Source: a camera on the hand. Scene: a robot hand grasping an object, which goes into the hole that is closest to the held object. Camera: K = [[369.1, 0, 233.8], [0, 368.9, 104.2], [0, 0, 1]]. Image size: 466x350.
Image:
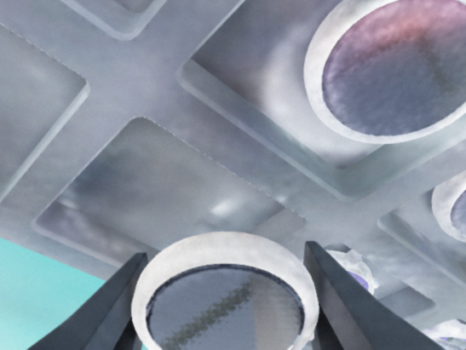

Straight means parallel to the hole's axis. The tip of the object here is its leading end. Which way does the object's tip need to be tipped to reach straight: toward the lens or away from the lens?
Toward the lens, by 12.2°.
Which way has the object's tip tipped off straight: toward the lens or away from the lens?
Away from the lens, by 12.2°.
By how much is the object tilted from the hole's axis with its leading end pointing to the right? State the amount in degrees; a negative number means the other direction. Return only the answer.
0.4
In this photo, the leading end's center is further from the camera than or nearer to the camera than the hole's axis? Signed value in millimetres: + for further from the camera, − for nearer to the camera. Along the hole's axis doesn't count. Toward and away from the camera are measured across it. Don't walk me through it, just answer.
-5
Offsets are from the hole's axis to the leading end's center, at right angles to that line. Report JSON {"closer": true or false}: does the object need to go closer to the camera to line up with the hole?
{"closer": false}
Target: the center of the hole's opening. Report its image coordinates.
(170, 226)
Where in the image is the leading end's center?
(225, 293)
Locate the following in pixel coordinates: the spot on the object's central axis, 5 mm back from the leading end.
(225, 311)
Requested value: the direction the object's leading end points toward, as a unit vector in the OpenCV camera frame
[-0.01, -0.40, 0.91]
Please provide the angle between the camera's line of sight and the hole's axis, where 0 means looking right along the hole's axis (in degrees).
54.9
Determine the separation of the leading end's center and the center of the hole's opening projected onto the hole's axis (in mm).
22
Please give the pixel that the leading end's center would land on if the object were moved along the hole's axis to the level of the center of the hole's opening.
(227, 221)
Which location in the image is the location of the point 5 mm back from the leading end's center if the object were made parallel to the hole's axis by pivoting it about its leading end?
(225, 314)
